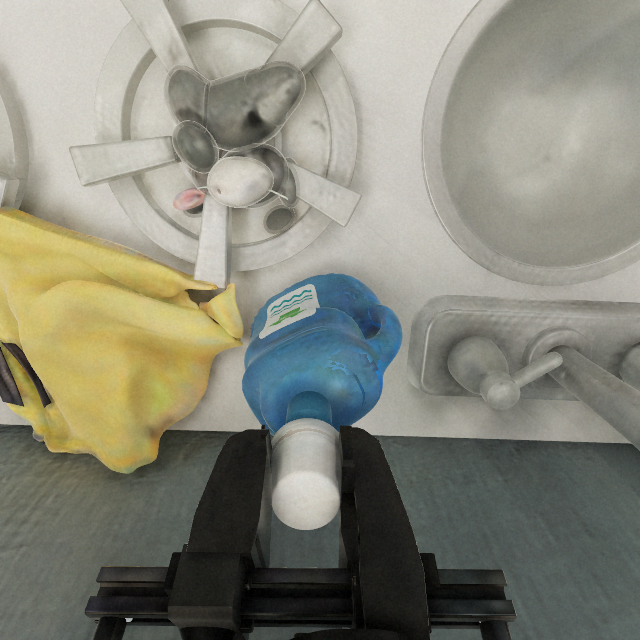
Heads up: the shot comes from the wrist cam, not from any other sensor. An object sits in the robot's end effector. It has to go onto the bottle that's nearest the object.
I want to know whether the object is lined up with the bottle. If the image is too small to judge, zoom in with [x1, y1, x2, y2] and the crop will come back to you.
[200, 370, 390, 560]
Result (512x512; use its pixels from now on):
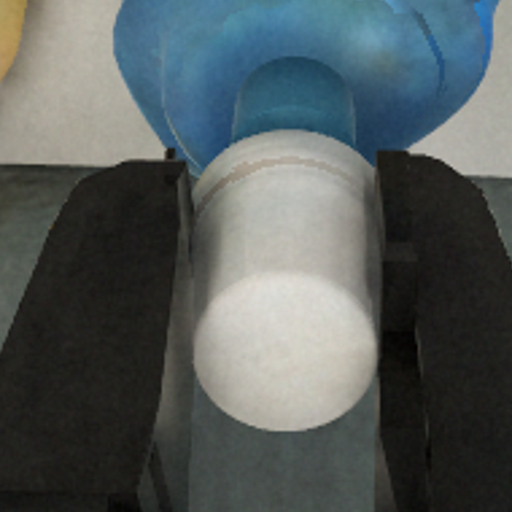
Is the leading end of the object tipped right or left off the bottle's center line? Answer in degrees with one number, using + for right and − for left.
0
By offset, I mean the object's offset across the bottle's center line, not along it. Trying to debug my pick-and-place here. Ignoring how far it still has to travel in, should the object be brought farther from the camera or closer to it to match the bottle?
Closer
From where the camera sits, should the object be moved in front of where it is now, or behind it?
in front
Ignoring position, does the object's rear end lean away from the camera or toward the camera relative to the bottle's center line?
toward
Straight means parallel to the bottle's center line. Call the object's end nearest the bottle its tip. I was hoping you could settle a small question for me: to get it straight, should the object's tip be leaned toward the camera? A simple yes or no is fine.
Yes
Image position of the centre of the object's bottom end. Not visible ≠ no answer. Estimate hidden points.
(290, 220)
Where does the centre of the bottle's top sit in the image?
(292, 163)
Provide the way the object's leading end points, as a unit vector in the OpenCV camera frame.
[-0.01, -0.25, 0.97]
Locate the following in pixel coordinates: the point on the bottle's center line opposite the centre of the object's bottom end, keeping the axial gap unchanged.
(292, 170)
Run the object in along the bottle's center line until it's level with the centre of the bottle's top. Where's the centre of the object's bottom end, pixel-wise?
(290, 213)
